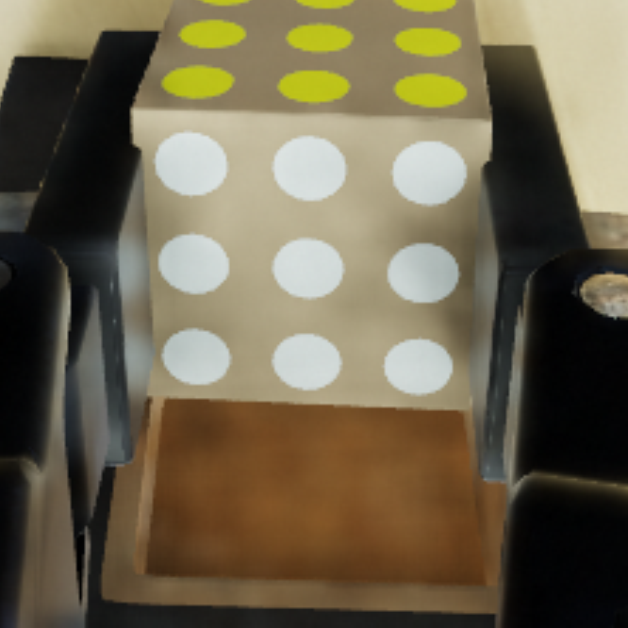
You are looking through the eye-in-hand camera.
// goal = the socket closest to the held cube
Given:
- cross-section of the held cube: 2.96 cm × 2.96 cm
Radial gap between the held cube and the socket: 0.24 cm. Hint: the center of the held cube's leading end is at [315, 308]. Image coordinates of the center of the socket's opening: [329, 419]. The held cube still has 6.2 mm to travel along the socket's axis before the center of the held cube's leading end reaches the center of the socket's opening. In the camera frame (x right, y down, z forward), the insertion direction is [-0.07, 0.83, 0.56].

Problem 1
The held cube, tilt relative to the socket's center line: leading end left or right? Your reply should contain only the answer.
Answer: Right

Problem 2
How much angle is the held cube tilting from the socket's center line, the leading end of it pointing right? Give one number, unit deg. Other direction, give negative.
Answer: 4.1

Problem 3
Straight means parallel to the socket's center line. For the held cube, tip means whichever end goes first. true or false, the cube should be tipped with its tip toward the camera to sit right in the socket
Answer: false

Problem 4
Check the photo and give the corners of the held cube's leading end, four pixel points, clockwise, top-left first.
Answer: [188, 222], [457, 233], [472, 414], [141, 399]

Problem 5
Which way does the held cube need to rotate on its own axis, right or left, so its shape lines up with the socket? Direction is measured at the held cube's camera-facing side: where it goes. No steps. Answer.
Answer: Right

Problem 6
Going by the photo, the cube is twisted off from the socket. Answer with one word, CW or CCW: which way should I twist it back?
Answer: CCW

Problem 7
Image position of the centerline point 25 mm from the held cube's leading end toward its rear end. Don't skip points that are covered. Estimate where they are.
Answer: [318, 83]

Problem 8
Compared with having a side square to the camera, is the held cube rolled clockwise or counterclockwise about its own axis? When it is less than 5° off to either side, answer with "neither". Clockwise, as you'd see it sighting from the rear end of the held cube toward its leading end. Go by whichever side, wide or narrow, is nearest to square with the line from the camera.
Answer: neither

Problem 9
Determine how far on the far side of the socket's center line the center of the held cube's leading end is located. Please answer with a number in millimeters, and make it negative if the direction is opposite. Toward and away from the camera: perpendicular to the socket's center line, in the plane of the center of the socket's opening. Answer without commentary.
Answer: 8.3

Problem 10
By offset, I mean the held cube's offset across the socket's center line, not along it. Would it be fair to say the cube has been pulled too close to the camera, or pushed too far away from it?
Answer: pushed

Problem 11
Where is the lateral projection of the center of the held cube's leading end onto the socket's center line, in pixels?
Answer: [334, 375]

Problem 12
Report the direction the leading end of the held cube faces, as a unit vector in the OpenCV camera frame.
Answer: [-0.02, 0.92, 0.40]

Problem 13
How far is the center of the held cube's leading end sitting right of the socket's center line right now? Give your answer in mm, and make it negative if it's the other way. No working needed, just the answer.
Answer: -2.5

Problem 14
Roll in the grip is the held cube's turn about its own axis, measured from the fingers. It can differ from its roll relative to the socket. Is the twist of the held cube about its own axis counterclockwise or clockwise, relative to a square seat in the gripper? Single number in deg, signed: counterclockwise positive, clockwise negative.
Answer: -1.1

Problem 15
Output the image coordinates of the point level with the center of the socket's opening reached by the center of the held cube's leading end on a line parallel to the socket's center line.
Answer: [310, 351]

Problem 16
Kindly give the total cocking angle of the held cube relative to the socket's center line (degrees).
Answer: 10.7°
